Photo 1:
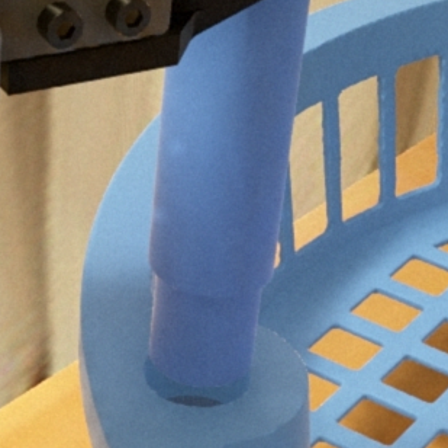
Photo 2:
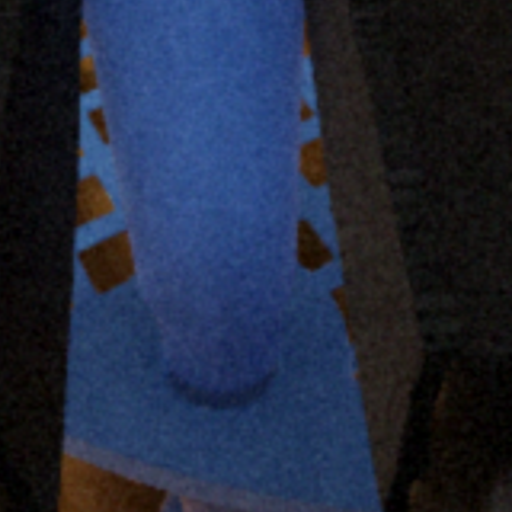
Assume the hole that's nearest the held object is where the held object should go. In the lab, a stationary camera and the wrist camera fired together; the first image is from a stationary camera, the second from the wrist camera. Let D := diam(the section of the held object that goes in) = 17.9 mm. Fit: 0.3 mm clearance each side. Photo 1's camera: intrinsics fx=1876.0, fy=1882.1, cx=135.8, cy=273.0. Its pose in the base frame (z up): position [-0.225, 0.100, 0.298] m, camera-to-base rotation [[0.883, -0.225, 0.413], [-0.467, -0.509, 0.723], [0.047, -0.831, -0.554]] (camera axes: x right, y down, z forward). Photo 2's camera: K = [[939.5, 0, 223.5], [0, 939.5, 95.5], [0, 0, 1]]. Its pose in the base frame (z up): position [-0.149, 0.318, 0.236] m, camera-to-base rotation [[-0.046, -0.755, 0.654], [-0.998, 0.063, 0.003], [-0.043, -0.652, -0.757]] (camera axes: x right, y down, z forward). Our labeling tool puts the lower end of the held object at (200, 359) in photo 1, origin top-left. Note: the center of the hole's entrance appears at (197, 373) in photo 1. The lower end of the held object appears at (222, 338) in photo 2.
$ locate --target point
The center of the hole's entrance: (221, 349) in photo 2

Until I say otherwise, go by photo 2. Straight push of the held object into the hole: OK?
Yes. It's lined up and straight, so push it straight in.
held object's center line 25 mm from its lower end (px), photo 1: (213, 237)
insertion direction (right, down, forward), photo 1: [-0.05, 0.83, 0.55]
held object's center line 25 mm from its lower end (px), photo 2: (214, 246)
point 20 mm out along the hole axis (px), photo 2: (214, 283)
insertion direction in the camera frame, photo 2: [0.04, 0.65, 0.76]
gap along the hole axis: 3 mm
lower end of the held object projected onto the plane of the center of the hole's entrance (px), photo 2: (222, 348)
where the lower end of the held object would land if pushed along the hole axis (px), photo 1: (199, 374)
